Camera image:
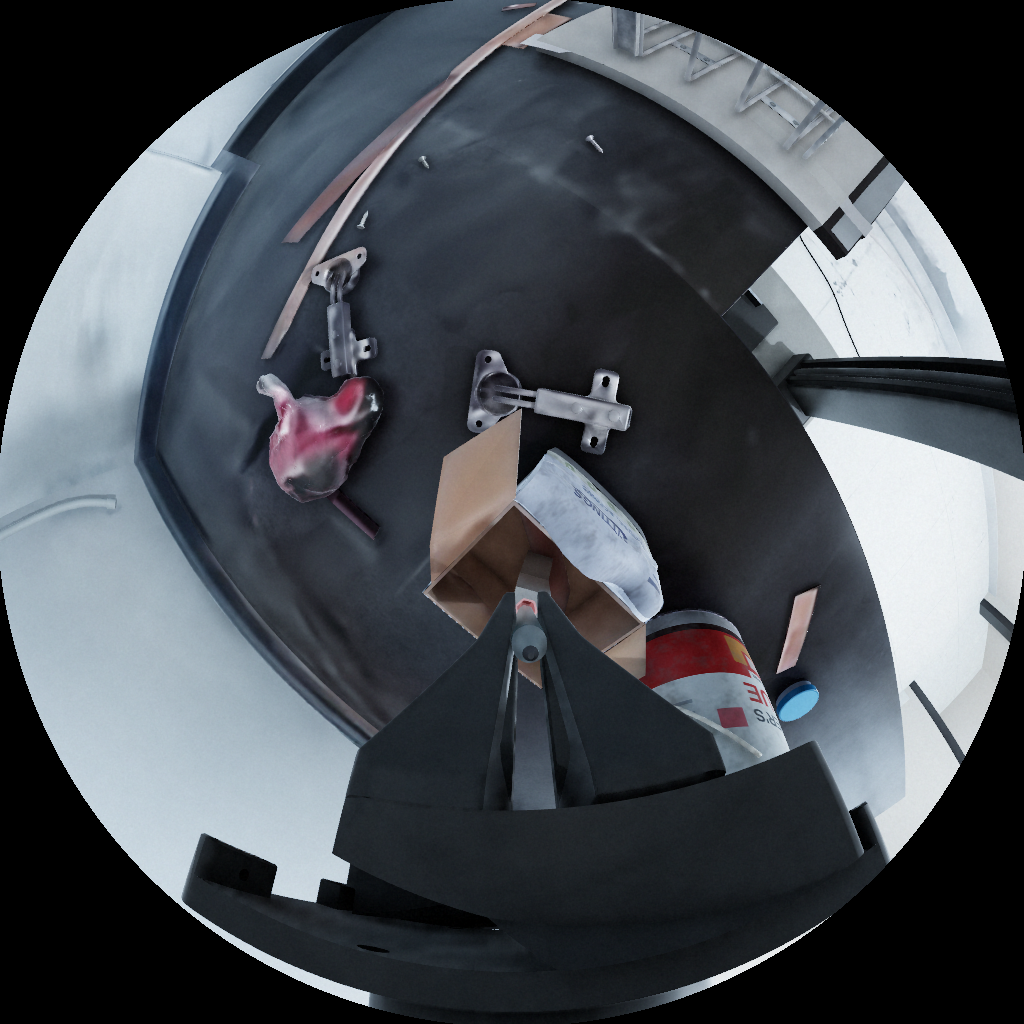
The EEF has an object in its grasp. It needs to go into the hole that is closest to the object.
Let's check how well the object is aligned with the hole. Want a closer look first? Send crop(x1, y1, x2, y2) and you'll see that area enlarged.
crop(480, 550, 580, 650)
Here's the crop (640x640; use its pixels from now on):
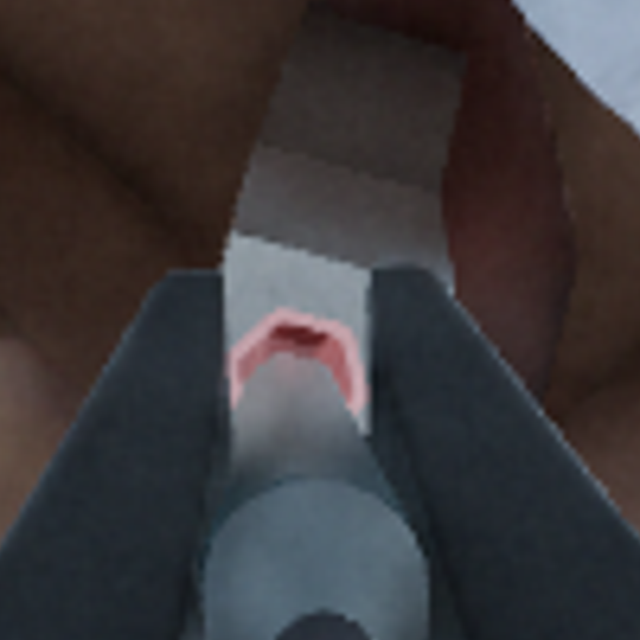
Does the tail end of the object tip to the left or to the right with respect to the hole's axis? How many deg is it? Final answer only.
Right, 1 degree
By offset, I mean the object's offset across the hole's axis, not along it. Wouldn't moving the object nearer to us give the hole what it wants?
No
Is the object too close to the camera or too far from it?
Too close
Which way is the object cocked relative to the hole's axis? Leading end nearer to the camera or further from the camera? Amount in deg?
Further, 13 degrees
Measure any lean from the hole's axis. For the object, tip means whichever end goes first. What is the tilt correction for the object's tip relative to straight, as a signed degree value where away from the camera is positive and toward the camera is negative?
-13°
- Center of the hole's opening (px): [295, 379]
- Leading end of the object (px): [290, 400]
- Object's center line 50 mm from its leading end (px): [296, 447]
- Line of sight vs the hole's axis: 16 degrees
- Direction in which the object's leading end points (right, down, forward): [0.03, 0.22, 0.98]
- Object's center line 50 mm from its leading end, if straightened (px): [266, 610]
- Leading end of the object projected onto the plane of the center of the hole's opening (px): [295, 355]
